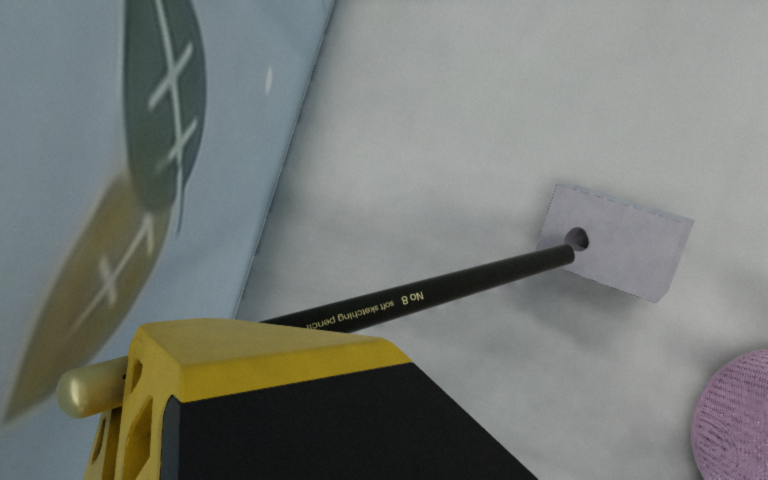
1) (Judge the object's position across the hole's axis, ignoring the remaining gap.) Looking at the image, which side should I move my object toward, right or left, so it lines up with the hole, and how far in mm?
Left, 3.2 mm

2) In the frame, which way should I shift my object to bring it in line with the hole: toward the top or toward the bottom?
top

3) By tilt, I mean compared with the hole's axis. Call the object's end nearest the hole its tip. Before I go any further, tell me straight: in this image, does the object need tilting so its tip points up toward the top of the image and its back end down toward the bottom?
No

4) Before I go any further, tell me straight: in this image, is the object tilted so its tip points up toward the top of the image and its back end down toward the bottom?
Yes

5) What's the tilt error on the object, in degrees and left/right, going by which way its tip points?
10° right

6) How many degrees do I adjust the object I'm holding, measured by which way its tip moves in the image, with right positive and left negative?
-10°

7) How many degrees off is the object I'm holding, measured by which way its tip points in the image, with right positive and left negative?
10°
